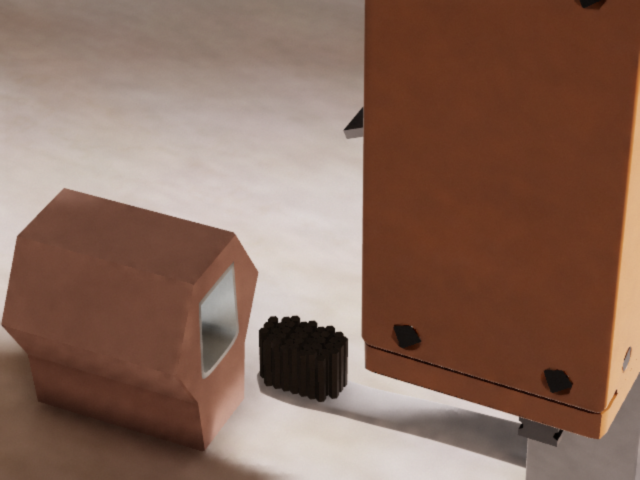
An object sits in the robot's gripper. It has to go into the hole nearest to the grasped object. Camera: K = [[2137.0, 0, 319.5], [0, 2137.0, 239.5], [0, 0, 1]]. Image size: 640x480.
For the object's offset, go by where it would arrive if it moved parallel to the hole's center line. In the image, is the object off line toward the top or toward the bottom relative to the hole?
Toward the bottom

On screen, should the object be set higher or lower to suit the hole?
higher

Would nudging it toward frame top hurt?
No
